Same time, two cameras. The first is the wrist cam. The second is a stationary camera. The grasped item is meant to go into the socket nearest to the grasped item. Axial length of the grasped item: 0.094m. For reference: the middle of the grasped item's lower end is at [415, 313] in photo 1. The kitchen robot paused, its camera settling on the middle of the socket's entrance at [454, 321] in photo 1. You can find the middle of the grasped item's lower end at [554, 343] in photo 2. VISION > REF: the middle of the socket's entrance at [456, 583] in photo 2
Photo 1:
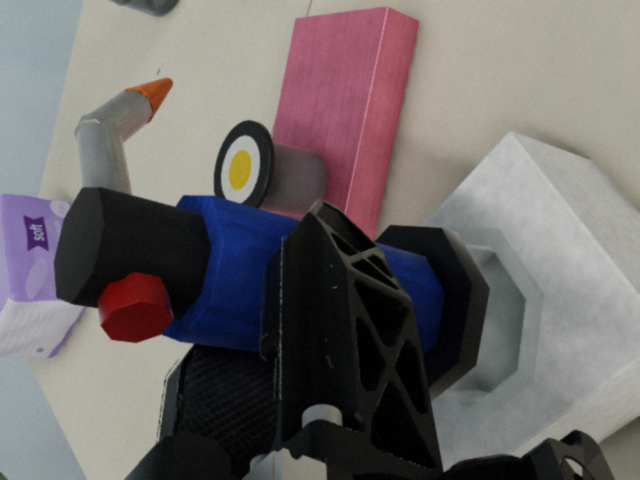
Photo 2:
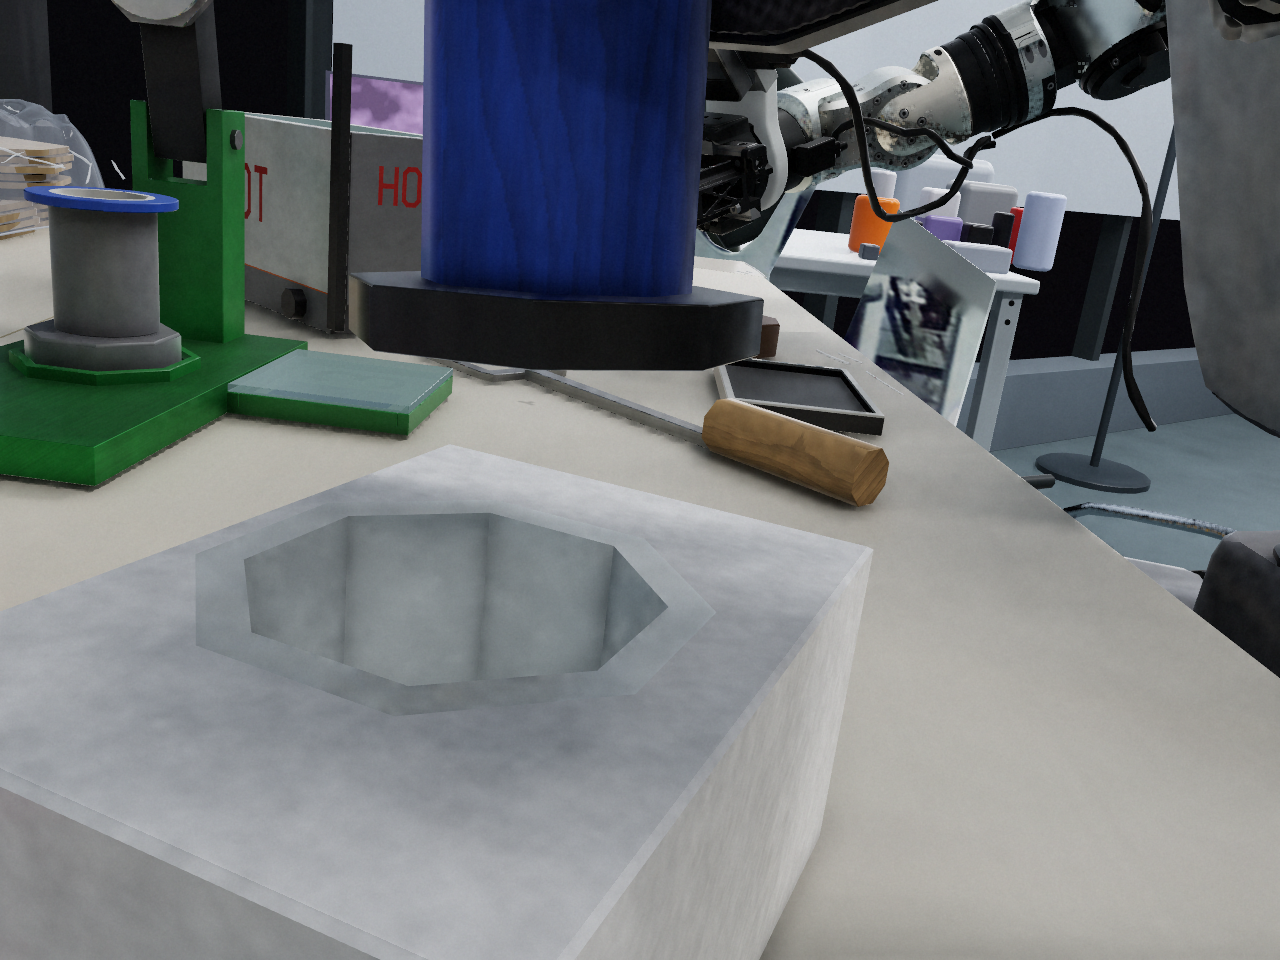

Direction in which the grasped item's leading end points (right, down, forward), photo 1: [0.76, 0.21, 0.61]
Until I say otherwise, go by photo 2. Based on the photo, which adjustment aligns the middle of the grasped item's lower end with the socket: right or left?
Left
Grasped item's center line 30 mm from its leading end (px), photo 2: [564, 82]
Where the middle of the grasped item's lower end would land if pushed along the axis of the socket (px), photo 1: [483, 318]
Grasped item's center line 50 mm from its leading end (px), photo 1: [266, 282]
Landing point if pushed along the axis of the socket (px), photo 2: [534, 571]
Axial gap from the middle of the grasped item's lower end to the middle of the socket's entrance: 29.9 mm
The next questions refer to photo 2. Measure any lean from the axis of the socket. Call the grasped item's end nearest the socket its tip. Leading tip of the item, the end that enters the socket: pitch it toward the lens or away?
Away
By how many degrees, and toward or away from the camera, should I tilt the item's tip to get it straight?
5 degrees, away from the camera.
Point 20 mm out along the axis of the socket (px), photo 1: [410, 318]
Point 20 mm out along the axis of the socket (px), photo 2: [466, 427]
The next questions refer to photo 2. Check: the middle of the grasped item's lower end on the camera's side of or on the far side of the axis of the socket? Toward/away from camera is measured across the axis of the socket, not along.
Far side
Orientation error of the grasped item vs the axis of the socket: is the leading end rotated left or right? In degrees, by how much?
Right, 3°
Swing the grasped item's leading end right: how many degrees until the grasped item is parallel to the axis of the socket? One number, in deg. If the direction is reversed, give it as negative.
-3
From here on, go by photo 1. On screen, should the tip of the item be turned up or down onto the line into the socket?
up
